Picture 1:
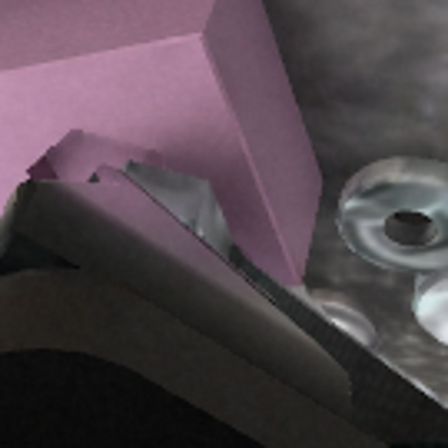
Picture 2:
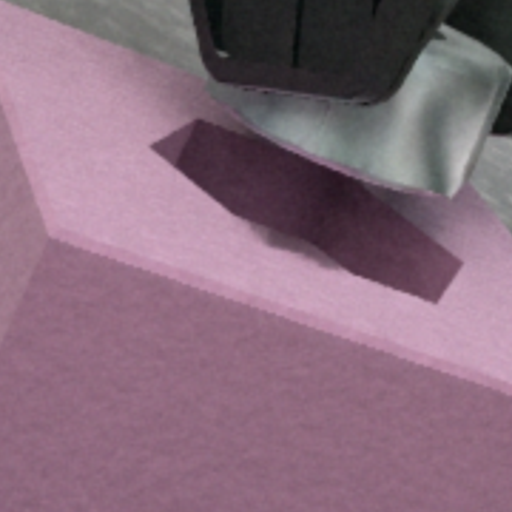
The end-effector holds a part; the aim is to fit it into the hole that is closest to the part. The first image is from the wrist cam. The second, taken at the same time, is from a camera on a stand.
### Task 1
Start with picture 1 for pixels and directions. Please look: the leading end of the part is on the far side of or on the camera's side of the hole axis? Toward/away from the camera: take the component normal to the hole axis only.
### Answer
Camera's side
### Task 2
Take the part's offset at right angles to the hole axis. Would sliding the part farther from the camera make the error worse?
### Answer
No
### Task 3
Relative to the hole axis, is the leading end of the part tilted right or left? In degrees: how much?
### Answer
Left, 1 degree
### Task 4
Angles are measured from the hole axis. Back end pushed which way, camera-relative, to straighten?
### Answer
Away from the camera.
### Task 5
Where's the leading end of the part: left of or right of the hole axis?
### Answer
Right
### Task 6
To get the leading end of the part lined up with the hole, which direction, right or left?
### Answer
Left
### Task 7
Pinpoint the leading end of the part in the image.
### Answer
(158, 218)
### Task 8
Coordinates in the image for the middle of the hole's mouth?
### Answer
(108, 195)
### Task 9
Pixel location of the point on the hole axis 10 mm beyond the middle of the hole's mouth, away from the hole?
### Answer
(86, 243)
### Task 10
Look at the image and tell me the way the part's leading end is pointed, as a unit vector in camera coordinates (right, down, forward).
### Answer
[0.25, -0.64, 0.73]
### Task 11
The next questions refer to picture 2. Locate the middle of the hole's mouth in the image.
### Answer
(311, 206)
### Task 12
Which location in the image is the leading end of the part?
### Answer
(337, 144)
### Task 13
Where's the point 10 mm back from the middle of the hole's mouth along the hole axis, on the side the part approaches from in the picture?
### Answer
(376, 79)
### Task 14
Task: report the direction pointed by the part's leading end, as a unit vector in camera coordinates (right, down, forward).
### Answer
[-0.37, 0.89, 0.27]
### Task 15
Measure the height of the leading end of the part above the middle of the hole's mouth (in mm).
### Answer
3 mm
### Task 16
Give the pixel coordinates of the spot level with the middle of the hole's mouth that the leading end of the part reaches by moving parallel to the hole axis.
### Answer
(320, 177)
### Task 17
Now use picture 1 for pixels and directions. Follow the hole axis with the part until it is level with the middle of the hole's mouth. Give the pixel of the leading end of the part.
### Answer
(163, 205)
